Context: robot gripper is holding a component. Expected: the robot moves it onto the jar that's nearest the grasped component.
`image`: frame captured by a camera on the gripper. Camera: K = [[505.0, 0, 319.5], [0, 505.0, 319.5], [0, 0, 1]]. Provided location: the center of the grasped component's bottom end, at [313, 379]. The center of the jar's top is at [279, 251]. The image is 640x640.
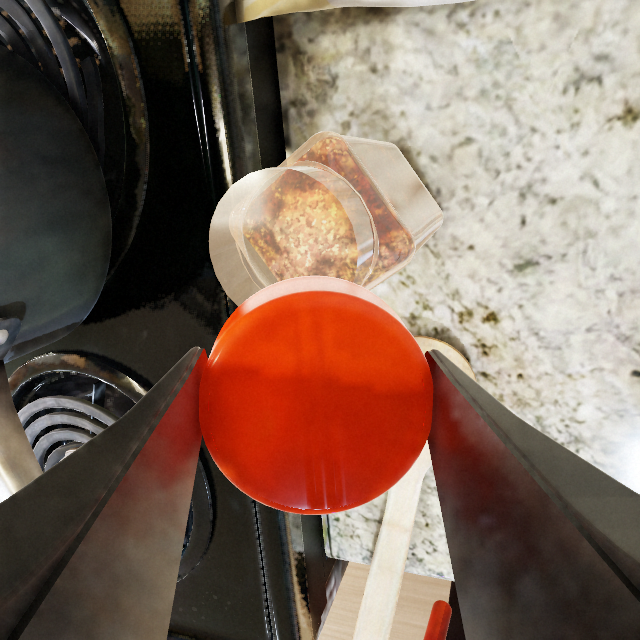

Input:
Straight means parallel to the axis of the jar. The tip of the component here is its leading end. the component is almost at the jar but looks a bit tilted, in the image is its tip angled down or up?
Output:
its tip is angled down.

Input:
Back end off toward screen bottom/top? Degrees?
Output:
Toward screen top, 5°

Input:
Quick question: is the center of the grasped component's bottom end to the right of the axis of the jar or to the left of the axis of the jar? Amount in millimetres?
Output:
right, 21 mm

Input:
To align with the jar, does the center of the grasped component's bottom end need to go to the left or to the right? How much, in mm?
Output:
left, 21 mm

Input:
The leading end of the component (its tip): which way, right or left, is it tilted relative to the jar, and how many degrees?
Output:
Left, 23°

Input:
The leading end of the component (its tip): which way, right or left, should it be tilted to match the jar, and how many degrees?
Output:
Right, 23°

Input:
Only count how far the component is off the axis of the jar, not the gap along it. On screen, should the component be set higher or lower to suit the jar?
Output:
higher
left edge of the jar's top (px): [208, 247]
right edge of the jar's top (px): [357, 257]
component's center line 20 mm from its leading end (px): [318, 408]
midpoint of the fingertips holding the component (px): [311, 357]
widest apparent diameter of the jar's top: 163 px
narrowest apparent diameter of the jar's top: 144 px
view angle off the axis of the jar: 26 deg
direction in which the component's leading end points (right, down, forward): [-0.06, -0.22, 0.97]
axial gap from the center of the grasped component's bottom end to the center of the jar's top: 26 mm
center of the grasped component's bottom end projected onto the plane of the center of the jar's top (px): [342, 347]
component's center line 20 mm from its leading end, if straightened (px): [284, 412]
